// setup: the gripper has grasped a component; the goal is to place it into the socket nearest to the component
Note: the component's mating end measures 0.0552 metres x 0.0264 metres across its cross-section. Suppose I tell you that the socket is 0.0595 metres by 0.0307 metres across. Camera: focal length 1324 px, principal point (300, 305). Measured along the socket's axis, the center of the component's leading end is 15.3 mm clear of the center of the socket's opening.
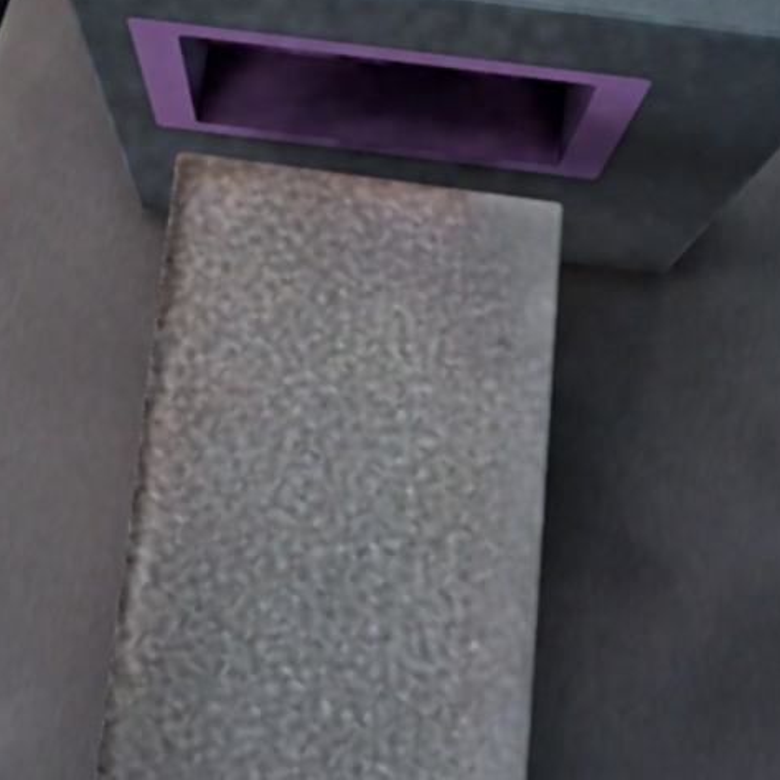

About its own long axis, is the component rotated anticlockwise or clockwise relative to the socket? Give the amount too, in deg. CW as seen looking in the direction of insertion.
1° clockwise
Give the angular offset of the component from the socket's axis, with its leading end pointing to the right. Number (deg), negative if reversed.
0
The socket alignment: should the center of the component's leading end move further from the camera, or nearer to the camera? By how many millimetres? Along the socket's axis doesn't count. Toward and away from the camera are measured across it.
2 mm nearer
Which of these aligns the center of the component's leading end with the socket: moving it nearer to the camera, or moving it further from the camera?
Nearer
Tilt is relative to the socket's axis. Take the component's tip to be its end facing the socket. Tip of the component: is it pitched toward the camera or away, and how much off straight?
Toward, 3°
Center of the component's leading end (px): (366, 203)
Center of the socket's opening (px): (381, 105)
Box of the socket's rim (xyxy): [178, 34, 599, 166]
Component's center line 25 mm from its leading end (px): (344, 366)
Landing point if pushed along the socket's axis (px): (378, 109)
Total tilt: 3°
